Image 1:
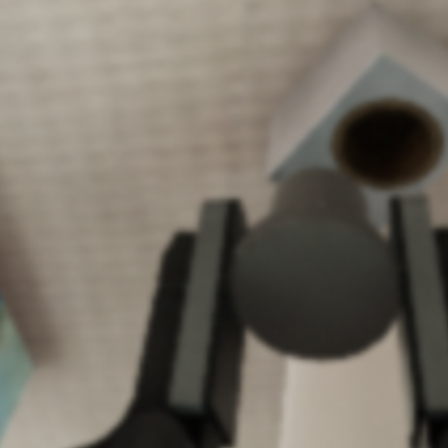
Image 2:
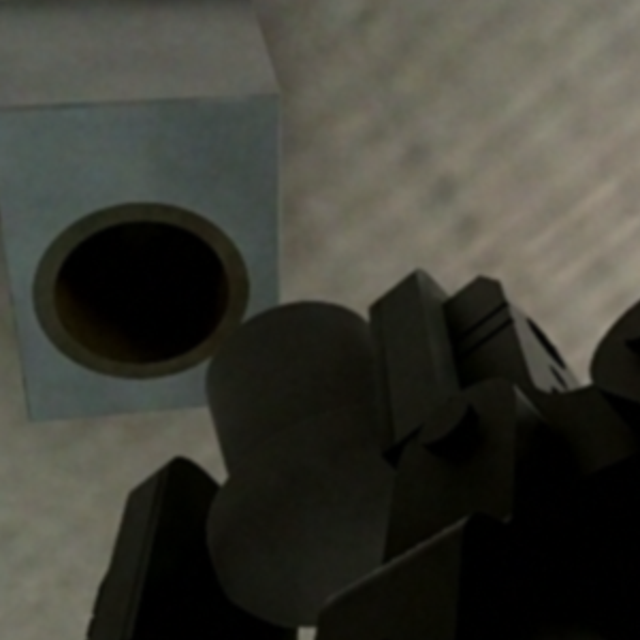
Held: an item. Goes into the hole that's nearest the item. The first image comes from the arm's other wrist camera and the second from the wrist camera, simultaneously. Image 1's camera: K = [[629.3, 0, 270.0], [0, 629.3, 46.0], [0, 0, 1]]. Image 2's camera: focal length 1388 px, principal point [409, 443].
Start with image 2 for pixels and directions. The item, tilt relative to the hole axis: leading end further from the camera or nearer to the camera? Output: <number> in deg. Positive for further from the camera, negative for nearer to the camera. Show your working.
If it were straight, the item would be seen about 39° from end-on
It's seen about 46° from end-on
Its tail end leans 46 - 39 = 7° further from the camera, so its leading end points nearer to the camera
So: -7
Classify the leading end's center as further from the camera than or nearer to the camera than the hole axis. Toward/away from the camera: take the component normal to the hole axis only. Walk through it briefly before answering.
Image 2: leading end at [291, 364], hole at [142, 295]
Image 1: leading end at [319, 207], hole at [386, 146]
Let g be the gap along the axis, d the offset away from image 2's camera, and s the offset to the right in image 2
s ≈ 16.4 mm
In image 2 it looks 9.9 mm out along the axis: 0.57 g + 0.82 d - 0.06 s = 9.9
In image 1 it looks 11.2 mm out along the axis: 0.59 g - 0.62 d - 0.51 s = 11.2
Solving: g = 27.2 mm, d = -5.6 mm
So: Nearer
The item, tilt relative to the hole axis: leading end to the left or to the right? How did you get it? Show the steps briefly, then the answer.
Leading end at [291, 364]
20 mm back along its center line: [339, 489]
If it were straight, that would be at [320, 478]
The difference has a component of 17.9 px to the right
At about 9.31 px/mm, that's 17.9 / 9.31 = 1.9 mm
Its tail end leans asin(1.9 / 20) = 5° that way, so its leading end points to the left
So: Left
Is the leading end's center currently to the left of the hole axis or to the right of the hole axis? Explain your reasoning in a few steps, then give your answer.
Leading end at [291, 364], hole at [142, 295]
Gap along the axis ≈ 27.2 mm
Pushed straight in, it lands at [259, 239]
Its miss has a component of 124.9 px to the right
Scale that way ≈ 7.62 px/mm
Offset = 124.9 / 7.62 = 16.4 mm
So: Right
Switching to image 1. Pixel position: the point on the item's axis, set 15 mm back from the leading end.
[317, 250]
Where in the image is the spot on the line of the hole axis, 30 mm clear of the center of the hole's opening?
[399, 230]
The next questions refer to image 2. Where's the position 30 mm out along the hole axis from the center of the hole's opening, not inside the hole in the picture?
[162, 441]
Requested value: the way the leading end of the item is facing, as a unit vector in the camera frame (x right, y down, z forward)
[-0.31, -0.71, 0.63]
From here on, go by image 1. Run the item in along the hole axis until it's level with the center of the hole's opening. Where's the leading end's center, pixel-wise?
[319, 134]
